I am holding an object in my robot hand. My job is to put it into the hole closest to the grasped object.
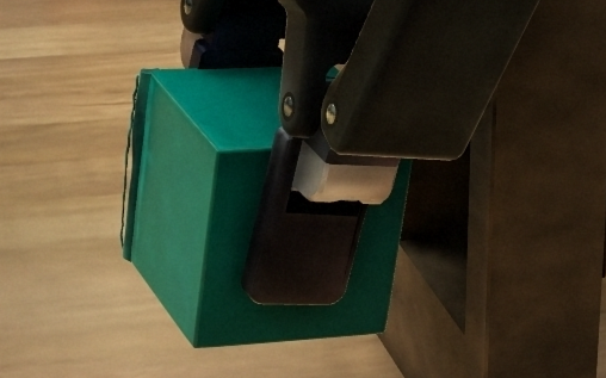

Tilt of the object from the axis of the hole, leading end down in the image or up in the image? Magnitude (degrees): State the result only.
4° down
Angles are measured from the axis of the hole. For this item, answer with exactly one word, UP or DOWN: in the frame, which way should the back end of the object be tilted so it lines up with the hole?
DOWN
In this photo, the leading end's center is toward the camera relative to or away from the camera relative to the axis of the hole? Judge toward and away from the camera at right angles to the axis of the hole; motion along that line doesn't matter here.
toward
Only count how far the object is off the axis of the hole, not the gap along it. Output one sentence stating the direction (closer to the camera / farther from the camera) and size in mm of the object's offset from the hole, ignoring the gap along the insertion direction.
The object is 2 mm closer to the camera.
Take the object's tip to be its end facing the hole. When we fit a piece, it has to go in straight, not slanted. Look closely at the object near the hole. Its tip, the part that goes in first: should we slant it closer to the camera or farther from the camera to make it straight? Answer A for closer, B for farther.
A
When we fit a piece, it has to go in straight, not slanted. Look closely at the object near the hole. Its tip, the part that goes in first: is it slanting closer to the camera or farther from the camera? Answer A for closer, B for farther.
B
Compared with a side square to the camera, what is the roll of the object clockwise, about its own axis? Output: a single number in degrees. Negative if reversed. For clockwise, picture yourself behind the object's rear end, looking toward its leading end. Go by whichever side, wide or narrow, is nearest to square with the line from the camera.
+26
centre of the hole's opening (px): [431, 192]
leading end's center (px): [359, 196]
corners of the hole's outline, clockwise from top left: [400, 55], [470, 137], [464, 336], [397, 242]
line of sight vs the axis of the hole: 73°
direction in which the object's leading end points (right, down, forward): [0.89, -0.04, 0.45]
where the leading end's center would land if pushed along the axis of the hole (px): [434, 186]
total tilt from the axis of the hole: 10°
